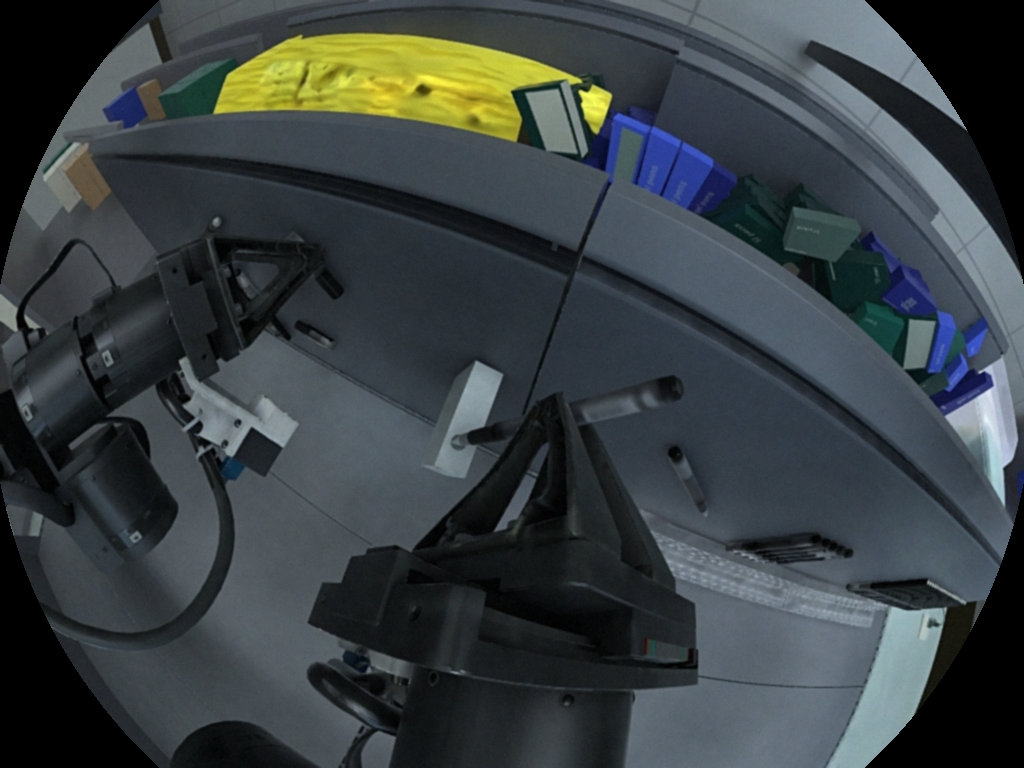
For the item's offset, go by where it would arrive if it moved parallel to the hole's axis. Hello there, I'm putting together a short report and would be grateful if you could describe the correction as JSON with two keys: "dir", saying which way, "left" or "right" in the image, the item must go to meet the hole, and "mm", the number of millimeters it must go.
{"dir": "right", "mm": 7}
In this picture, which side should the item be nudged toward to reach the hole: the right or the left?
It should be nudged toward the right.
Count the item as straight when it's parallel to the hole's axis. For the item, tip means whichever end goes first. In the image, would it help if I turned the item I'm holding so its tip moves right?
Yes
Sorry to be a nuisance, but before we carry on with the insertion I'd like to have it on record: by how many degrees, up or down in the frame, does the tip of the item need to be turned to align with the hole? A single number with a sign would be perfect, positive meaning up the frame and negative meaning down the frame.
+4°
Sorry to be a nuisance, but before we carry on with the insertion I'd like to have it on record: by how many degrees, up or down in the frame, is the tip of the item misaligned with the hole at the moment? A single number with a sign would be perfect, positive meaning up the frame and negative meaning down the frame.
-4°
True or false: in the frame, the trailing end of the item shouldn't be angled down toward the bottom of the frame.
False
